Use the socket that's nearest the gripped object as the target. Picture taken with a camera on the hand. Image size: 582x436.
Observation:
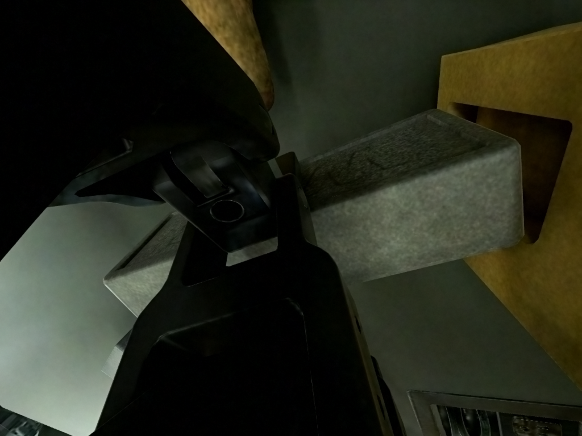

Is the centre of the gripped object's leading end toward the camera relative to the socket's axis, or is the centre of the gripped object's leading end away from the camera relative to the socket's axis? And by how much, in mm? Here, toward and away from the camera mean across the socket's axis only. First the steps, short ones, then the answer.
Leading end at (475, 162), socket at (483, 161)
Gap along the axis ≈ 5.8 mm
Pushed straight in, it lands at (494, 160)
Its miss has a component of 11.9 px toward the camera
Scale that way ≈ 2.02 px/mm
Offset = 11.9 / 2.02 = 5.9 mm
=> Toward, 5.9 mm
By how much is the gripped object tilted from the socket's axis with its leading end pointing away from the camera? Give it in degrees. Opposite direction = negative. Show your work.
If it were straight, the gripped object would be seen about 61° from end-on
It's seen about 70° from end-on
Its rear end leans 70 - 61 = 9° away from the camera, so its leading end points toward the camera
=> -9
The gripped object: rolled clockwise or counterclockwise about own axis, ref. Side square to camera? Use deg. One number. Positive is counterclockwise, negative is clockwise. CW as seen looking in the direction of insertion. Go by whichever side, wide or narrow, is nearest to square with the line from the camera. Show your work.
Across its leading end, its midline runs from (469, 117) to (479, 201)
Square to the camera, that would run from (459, 118) to (490, 206)
So it's rolled about 27° clockwise
=> -27
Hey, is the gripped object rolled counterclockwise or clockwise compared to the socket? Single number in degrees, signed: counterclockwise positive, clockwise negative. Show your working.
Across its leading end, its midline runs from (469, 117) to (479, 201)
Matched to the socket, that would run from (468, 116) to (480, 202)
So it's rolled about 2° clockwise
=> -2
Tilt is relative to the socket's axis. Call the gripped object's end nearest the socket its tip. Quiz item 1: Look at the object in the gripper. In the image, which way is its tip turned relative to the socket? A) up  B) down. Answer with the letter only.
A
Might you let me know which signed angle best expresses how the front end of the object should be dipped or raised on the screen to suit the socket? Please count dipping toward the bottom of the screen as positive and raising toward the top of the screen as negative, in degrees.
+13°
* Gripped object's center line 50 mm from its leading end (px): (323, 212)
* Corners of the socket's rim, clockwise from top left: (448, 101), (575, 117), (534, 251), (440, 182)
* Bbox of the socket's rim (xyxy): [440, 101, 575, 251]
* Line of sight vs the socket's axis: 60°
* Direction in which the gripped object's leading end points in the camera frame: [0.91, -0.31, -0.28]
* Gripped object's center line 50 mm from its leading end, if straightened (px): (314, 183)
